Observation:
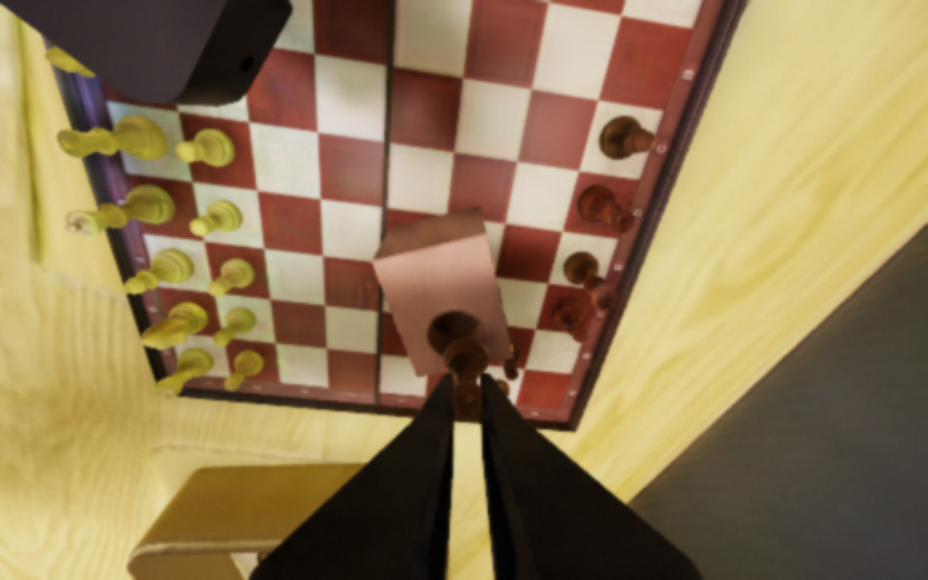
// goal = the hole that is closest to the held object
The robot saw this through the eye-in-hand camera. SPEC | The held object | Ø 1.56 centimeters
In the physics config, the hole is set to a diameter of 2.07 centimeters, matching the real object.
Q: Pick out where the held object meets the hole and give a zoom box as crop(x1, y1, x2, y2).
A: crop(390, 240, 580, 430)
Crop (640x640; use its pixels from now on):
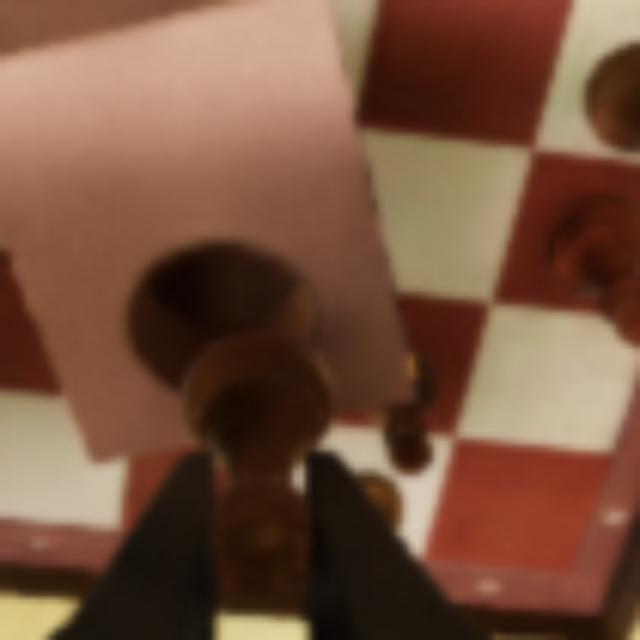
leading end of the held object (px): (258, 390)

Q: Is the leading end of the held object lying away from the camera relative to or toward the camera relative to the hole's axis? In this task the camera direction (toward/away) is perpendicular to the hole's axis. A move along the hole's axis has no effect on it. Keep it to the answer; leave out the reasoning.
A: away

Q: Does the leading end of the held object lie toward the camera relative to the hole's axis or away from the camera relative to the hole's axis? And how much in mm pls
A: 3 mm away
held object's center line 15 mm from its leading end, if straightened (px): (261, 488)

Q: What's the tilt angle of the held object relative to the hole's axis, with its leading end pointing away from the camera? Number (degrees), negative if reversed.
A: 0.9

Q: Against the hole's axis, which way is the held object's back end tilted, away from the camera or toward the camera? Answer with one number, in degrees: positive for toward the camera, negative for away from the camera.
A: 0.9
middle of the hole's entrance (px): (220, 324)
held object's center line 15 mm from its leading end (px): (260, 486)
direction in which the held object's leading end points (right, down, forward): [-0.01, -0.43, 0.90]
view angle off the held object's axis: 36.2 degrees

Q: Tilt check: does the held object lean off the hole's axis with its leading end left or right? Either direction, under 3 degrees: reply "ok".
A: ok
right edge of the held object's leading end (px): (331, 389)
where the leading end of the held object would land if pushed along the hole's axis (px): (256, 344)
